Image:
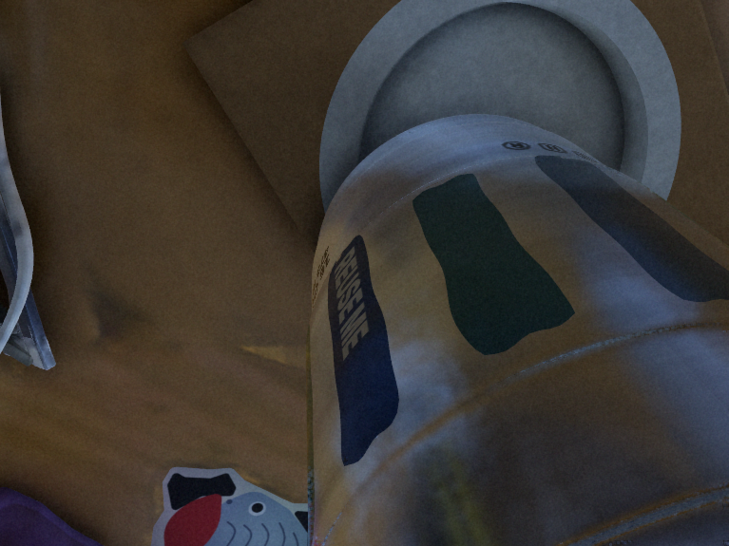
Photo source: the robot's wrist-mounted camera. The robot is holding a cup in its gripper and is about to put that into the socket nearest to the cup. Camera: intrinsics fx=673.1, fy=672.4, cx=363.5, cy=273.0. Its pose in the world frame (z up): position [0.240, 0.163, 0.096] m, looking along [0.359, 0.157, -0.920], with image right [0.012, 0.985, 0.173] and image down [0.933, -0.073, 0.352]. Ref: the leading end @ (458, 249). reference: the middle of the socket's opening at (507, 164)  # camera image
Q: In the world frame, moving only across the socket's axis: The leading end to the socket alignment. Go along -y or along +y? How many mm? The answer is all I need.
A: +y, 13.5 mm
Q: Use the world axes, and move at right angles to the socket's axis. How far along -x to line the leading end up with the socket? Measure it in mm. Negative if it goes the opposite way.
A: 17.7
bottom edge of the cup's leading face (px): (445, 360)
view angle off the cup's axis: 34°
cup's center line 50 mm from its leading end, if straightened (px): (550, 347)
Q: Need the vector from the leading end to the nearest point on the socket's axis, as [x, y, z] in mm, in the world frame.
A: [-17.7, 13.5, 0.0]
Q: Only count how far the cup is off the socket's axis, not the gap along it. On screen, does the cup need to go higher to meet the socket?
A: Yes
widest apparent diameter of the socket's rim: 314 px
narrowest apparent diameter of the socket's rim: 278 px
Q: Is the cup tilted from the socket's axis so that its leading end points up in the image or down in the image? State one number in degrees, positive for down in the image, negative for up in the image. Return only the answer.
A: -11
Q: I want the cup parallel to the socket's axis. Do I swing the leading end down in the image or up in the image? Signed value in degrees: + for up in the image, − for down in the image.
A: -11
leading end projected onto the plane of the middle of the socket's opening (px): (449, 240)
